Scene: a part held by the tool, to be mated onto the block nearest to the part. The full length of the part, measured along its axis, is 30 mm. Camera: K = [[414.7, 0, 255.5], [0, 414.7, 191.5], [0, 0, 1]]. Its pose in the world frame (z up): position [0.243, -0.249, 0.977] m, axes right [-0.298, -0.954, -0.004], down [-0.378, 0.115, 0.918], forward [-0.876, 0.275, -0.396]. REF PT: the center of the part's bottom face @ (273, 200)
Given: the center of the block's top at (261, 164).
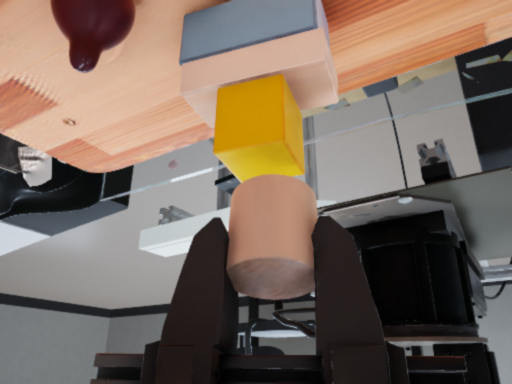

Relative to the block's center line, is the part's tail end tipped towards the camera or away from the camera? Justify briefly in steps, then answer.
If it were straight, the part would be seen about 68° from end-on
It's seen about 53° from end-on
Its tail end leans 68 - 53 = 15° towards the camera, so its leading end points away from the camera
Answer: Towards
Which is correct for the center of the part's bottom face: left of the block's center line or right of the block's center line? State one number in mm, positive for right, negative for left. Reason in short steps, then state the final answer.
Leading end at (273, 200), block at (261, 164)
Gap along the axis ≈ 19.6 mm
Pushed straight on, it lands at (273, 150)
Its miss has a component of 12.1 px right
Scale that way ≈ 2.65 px/mm
Offset = 12.1 / 2.65 = 4.6 mm
Answer: +4.6
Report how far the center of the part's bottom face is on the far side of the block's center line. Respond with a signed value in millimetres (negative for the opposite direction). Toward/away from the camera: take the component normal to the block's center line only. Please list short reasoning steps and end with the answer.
Leading end at (273, 200), block at (261, 164)
Gap along the axis ≈ 19.6 mm
Pushed straight on, it lands at (273, 150)
Its miss has a component of 14.2 px towards the camera
Scale that way ≈ 1.25 px/mm
Offset = 14.2 / 1.25 = 11.4 mm
Answer: -11.4
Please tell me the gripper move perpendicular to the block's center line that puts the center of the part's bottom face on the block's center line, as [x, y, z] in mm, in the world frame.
[-9.7, 7.5, 0.0]
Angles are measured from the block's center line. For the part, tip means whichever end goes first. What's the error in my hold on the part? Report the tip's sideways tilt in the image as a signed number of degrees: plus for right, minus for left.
2°
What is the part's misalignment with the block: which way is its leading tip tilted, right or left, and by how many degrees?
Right, 2 degrees
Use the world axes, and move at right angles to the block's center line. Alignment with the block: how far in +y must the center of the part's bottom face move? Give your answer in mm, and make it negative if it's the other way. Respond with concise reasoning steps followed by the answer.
Move right ≈ -4.5 mm, along [-0.27, -0.96, 0.00]
Move away from the camera ≈ 11.4 mm, along [-0.96, 0.27, 0.00]
y: -4.5 × -0.96 + 11.4 × 0.27 = 7.4 mm
Answer: +7.4
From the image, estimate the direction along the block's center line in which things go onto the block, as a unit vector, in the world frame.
[0.00, 0.00, -1.00]
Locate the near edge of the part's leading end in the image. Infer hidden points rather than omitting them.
(274, 172)
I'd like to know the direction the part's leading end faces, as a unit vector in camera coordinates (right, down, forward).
[0.04, -0.79, 0.61]
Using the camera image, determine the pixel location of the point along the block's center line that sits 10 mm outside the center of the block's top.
(261, 188)
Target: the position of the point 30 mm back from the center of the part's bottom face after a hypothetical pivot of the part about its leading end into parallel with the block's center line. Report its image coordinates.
(275, 288)
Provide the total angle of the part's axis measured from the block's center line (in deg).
14 degrees
